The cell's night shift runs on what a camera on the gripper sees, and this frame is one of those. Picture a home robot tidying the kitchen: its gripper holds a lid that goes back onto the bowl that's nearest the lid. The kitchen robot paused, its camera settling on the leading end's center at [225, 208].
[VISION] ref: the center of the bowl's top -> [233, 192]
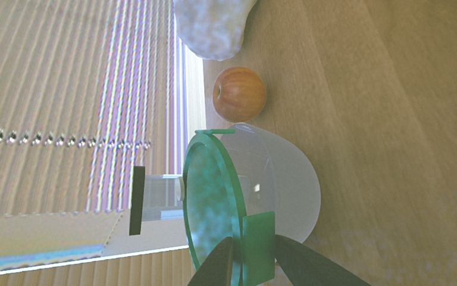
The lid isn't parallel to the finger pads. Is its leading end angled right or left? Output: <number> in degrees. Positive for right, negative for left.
+66
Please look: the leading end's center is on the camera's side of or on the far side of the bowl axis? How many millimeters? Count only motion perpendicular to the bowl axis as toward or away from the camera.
Unclear from this view: somewhere between 5.0 mm to the camera's side and 5.0 mm to the far side. A closer look or another angle would help.
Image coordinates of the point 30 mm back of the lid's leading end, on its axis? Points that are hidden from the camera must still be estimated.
[194, 213]
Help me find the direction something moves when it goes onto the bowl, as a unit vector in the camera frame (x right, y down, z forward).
[0.91, 0.07, 0.42]
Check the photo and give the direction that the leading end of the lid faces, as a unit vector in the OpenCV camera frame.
[0.90, -0.03, 0.44]
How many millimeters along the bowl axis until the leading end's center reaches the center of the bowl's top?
9.2 mm
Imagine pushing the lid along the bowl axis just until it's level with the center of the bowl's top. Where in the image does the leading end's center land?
[234, 207]
